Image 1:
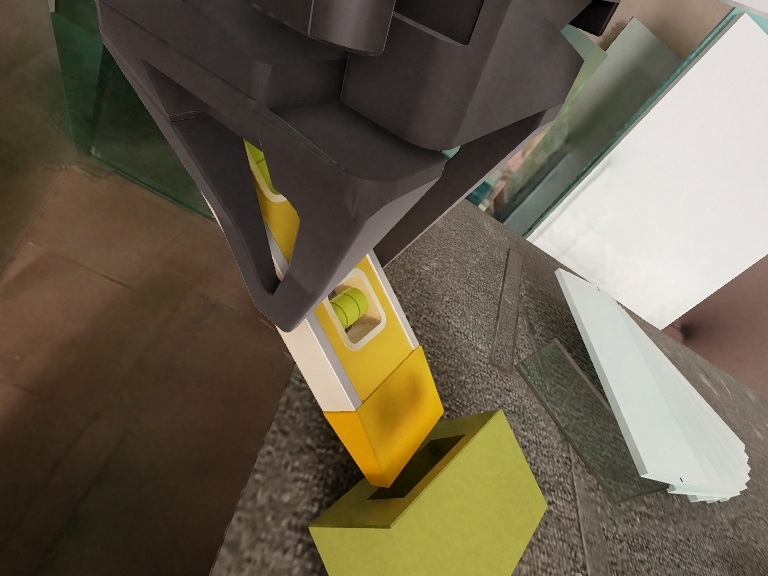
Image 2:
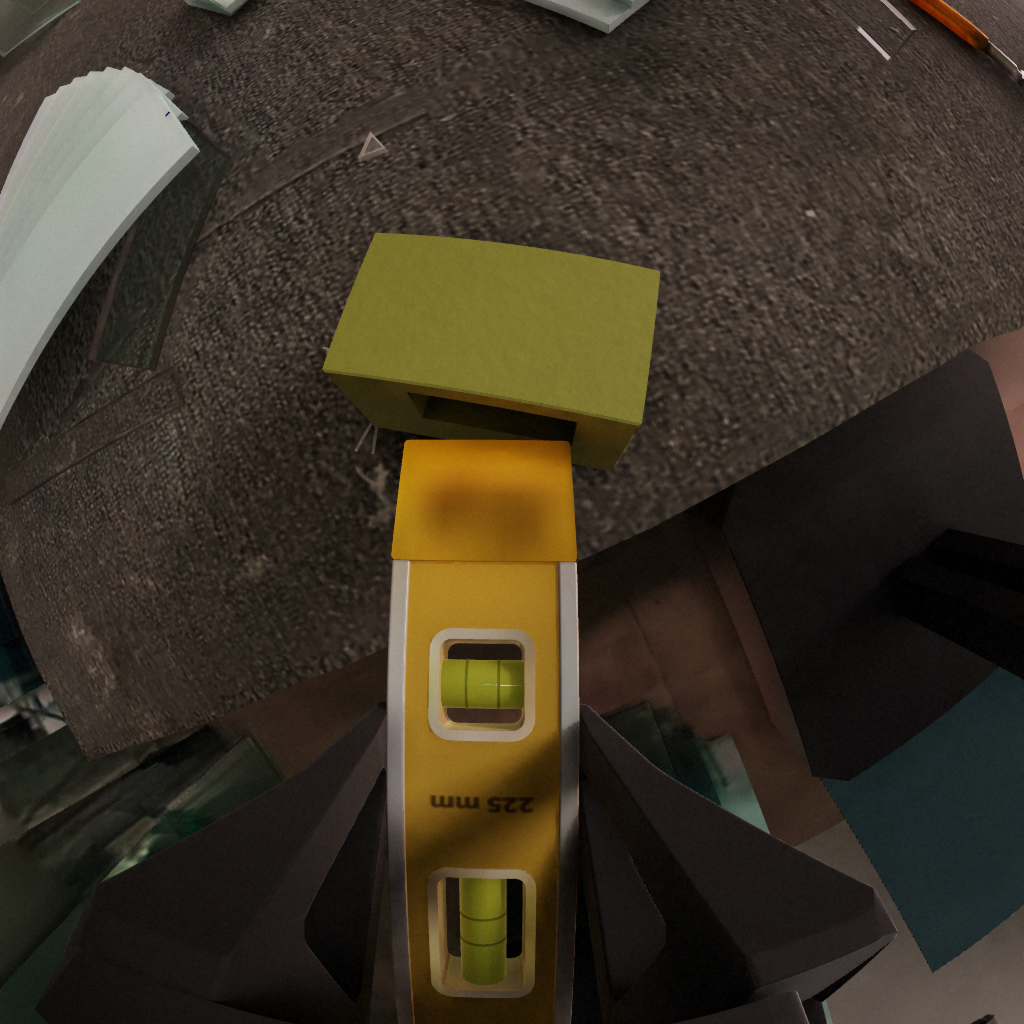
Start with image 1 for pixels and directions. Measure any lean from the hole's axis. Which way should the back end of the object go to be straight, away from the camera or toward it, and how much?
Away from the camera, 15 degrees.

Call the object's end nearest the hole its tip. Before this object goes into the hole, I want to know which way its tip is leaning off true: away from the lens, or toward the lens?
Away from the lens

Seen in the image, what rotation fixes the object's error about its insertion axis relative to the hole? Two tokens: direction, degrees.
anticlockwise 3

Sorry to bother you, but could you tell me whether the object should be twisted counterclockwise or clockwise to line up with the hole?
Counterclockwise

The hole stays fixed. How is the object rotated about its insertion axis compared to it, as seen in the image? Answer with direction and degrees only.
clockwise 3 degrees

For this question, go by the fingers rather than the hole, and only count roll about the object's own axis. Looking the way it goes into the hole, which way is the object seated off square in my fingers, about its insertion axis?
Counterclockwise

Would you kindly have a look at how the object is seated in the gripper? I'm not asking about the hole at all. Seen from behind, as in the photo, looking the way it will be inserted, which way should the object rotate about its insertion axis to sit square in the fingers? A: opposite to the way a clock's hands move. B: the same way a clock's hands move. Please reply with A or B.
B

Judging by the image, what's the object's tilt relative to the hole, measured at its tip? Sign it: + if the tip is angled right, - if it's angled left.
3°
